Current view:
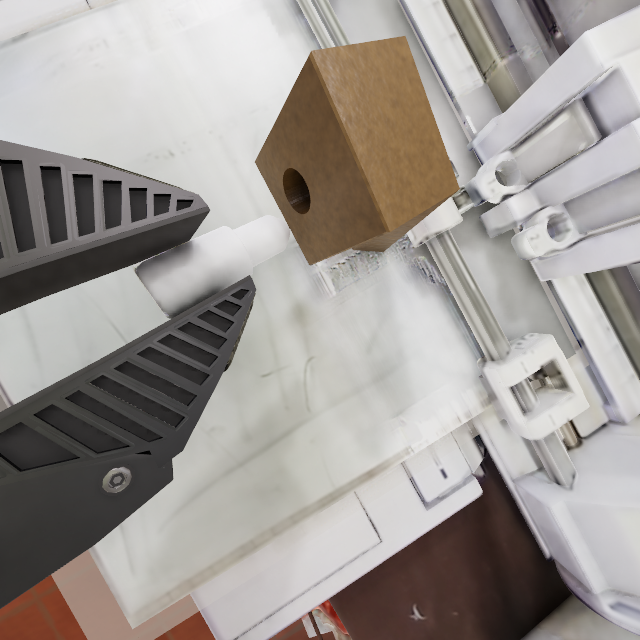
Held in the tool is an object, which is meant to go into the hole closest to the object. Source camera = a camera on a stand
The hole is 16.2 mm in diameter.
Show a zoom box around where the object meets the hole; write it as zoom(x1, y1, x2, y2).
zoom(150, 130, 350, 330)
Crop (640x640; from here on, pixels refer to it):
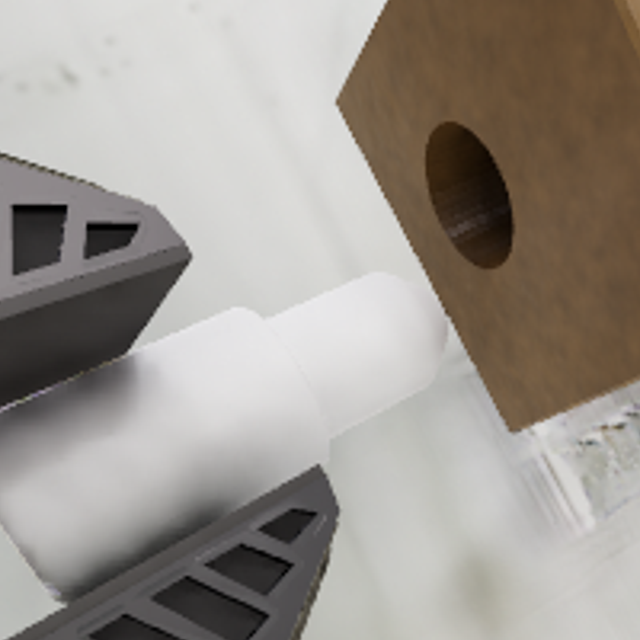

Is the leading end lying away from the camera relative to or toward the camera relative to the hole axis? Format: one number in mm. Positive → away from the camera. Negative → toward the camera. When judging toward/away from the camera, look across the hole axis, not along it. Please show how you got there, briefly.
Leading end at (433, 314), hole at (468, 199)
Gap along the axis ≈ 8.2 mm
Pushed straight in, it lands at (486, 288)
Its miss has a component of 17.1 px away from the camera
Scale that way ≈ 4.42 px/mm
Offset = 17.1 / 4.42 = 3.9 mm
Final answer: 3.9

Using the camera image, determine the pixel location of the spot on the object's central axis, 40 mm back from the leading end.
(119, 467)

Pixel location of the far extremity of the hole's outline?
(437, 216)

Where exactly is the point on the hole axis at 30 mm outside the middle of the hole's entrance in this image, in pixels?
(237, 297)

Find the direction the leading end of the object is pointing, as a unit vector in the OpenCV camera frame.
[0.73, -0.53, 0.43]
